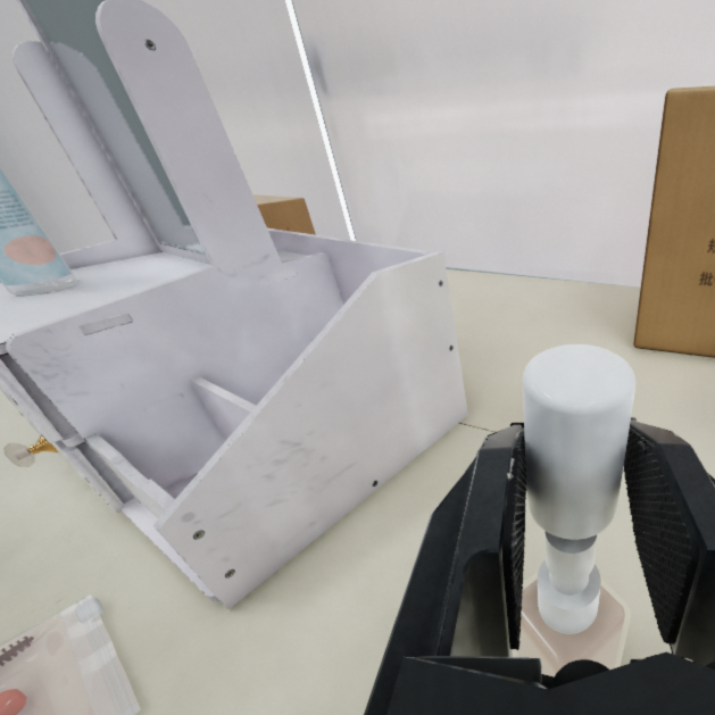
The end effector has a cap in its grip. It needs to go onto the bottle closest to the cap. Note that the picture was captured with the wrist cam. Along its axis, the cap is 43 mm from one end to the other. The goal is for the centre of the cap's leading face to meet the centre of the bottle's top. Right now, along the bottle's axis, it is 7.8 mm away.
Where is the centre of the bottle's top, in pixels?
(571, 528)
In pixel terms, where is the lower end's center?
(571, 500)
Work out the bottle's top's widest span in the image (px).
53
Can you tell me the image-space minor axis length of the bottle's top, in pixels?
44
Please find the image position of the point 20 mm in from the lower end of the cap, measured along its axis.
(574, 448)
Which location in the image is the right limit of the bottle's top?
(597, 530)
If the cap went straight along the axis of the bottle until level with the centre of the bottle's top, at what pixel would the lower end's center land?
(571, 519)
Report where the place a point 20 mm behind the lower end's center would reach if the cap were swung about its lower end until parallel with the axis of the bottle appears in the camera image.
(574, 443)
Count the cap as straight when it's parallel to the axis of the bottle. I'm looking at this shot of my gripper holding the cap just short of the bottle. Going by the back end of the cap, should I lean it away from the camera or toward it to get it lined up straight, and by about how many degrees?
Away from the camera, 4°
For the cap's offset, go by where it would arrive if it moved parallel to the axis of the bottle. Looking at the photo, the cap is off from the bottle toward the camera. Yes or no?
No
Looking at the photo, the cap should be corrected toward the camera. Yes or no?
Yes
